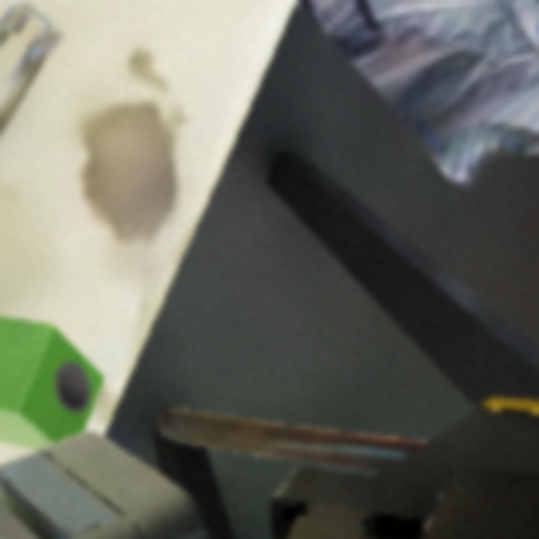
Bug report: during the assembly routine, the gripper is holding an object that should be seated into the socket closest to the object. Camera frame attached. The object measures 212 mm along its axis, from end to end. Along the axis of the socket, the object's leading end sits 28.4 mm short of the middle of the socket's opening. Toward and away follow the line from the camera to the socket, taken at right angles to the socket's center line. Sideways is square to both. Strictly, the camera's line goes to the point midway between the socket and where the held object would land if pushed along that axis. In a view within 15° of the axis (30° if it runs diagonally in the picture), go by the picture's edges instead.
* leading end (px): (165, 423)
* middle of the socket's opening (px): (73, 387)
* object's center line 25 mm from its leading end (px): (254, 437)
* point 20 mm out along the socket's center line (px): (136, 398)
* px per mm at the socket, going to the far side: 2.0
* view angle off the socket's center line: 56 degrees
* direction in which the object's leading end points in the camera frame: [-0.91, 0.00, 0.42]
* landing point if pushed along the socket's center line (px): (73, 407)
